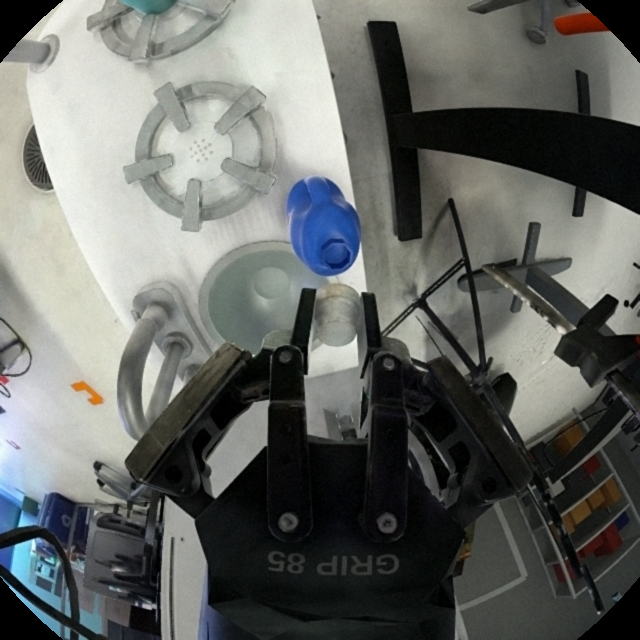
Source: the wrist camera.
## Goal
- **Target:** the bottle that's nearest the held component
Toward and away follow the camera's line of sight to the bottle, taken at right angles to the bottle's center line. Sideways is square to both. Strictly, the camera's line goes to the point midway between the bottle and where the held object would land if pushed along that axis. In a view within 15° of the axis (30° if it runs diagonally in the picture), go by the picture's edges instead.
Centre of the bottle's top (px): x=337, y=257
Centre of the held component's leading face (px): x=336, y=301
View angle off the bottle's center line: 26°
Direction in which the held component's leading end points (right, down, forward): [0.07, -0.70, 0.71]
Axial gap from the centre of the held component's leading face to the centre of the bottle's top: 32.9 mm
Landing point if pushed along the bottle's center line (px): x=326, y=273
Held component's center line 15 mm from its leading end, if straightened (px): x=343, y=317
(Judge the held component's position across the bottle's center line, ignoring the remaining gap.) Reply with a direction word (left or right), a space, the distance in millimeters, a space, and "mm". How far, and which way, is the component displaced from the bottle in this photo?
left 10.2 mm
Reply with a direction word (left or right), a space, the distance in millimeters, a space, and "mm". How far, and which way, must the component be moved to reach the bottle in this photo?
right 10.2 mm
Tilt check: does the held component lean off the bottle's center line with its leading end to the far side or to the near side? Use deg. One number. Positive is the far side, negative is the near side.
-3
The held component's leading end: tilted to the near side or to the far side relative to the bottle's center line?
Near side
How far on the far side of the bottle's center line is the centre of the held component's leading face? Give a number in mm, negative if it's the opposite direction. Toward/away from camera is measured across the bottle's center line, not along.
+7.1
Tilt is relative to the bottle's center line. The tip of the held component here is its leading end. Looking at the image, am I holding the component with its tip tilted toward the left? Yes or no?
No
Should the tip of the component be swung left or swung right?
It should be swung left.
